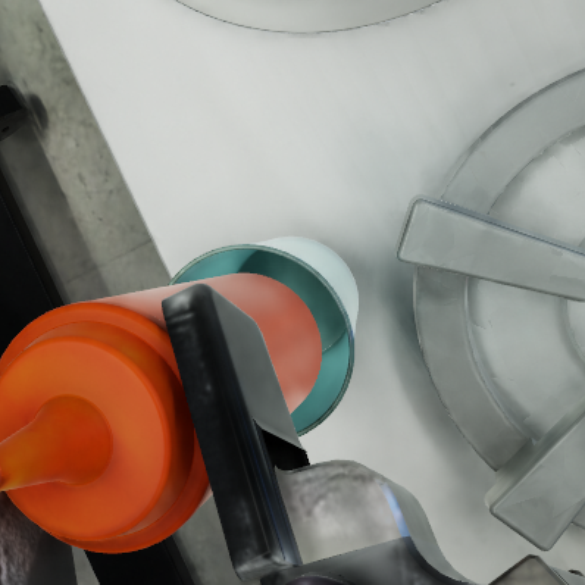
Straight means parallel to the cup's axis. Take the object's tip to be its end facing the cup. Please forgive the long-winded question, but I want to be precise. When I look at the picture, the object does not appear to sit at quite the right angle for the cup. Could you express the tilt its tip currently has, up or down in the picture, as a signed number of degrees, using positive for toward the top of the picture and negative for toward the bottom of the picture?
-4.3°
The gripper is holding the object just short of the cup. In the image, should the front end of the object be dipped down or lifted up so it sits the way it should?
up
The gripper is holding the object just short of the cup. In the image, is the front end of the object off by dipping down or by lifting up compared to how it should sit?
down
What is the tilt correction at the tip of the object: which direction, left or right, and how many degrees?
Left, 3.2°
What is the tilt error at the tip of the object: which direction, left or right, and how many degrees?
Right, 3.2°
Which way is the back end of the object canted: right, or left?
It's canted left.
